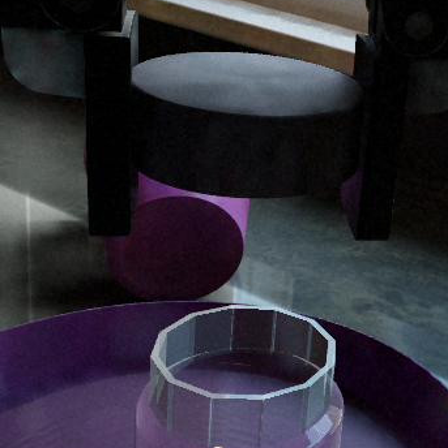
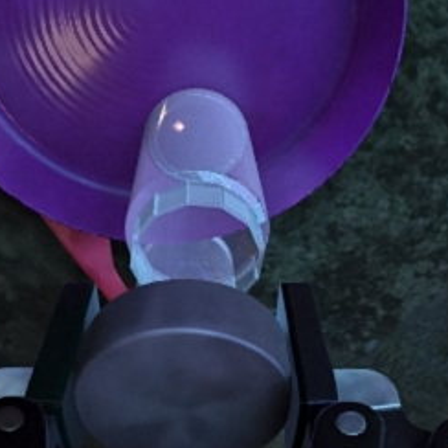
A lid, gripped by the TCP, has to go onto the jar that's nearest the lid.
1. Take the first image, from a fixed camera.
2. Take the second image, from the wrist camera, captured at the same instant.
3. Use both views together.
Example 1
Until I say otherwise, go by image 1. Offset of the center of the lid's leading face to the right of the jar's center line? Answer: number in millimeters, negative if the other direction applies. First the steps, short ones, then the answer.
Leading end at (247, 155), jar at (247, 348)
Gap along the axis ≈ 41.5 mm
Pushed straight on, it lands at (235, 341)
Its miss has a component of 12.1 px to the left
Scale that way ≈ 5.01 px/mm
Offset = 12.1 / 5.01 = 2.4 mm
Final answer: -2.4
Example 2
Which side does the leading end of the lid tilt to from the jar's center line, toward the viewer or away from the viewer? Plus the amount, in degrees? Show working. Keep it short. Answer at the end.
Leading end at (247, 155)
10 mm back along its center line: (249, 105)
If it were straight, that would be at (250, 105)
The difference has a component of 0.4 px toward the viewer
At about 1.46 px/mm, that's 0.4 / 1.46 = 0.3 mm
Its rear end leans asin(0.3 / 10) = 2° that way, so its leading end points away from the viewer
Final answer: 2° away
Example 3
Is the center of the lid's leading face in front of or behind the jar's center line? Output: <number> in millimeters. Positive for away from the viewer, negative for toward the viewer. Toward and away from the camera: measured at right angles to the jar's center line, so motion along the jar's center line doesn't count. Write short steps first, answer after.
Image 1: leading end at (247, 155), jar at (247, 348)
Image 2: leading end at (185, 357), jar at (197, 259)
Let g be the gap along the axis, d the offset away from image 1's camera, and s the offset to the right in image 1
s ≈ -2.4 mm
In image 1 it looks 36.7 mm out along the axis: 0.85 g + 0.52 d = 36.7
In image 2 it looks 21.0 mm out along the axis: 0.56 g - 0.83 d + 0.04 s = 21.0
Solving: g = 41.6 mm, d = 2.6 mm
Final answer: +2.6
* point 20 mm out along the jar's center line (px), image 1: (253, 261)
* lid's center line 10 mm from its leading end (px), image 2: (183, 391)
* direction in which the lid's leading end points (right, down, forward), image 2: [0.12, -0.36, 0.93]
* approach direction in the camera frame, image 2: [0.11, -0.34, 0.94]
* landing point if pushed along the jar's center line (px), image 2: (188, 251)
